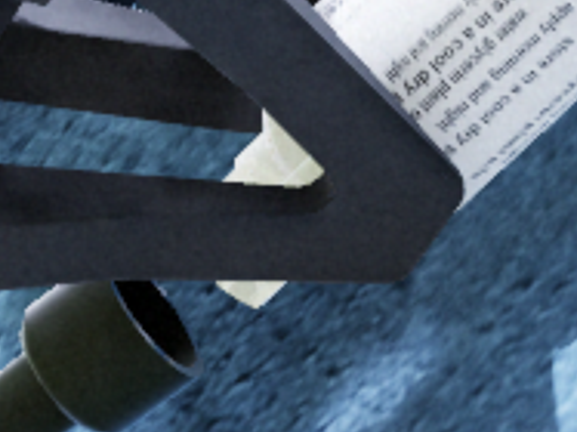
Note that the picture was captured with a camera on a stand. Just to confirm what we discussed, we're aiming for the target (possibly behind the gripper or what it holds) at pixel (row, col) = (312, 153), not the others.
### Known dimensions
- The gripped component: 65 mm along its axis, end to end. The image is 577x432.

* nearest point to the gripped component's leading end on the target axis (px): [231, 254]
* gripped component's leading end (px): [222, 262]
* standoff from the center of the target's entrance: 11.5 mm
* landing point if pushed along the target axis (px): [144, 320]
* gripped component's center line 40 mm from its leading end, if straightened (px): [501, 54]
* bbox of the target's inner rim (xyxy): [110, 257, 195, 367]
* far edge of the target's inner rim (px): [168, 301]
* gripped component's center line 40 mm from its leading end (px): [472, 27]
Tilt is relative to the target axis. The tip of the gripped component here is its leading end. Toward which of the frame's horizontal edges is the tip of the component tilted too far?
Toward the bottom edge
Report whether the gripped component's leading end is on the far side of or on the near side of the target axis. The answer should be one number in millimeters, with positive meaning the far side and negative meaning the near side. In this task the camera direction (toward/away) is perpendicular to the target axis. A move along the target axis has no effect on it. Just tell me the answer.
-5.0
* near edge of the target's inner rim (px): [138, 323]
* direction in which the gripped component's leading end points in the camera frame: [-0.68, 0.65, 0.35]
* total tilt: 7°
